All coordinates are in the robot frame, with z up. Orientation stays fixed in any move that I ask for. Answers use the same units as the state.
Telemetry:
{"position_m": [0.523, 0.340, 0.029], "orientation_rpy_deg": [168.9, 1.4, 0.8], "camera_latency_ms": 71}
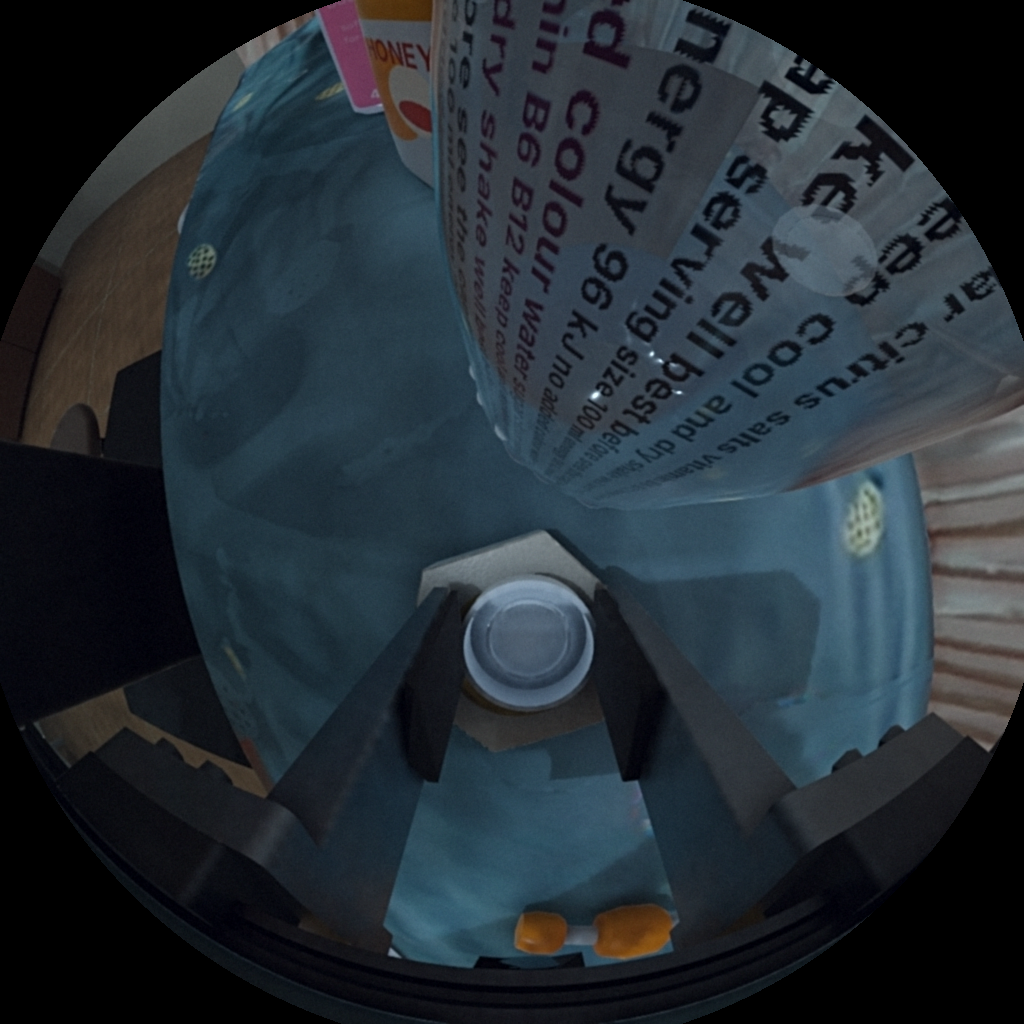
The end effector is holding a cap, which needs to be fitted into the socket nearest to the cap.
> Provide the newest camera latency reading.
71 ms
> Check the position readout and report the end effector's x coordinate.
0.523 m
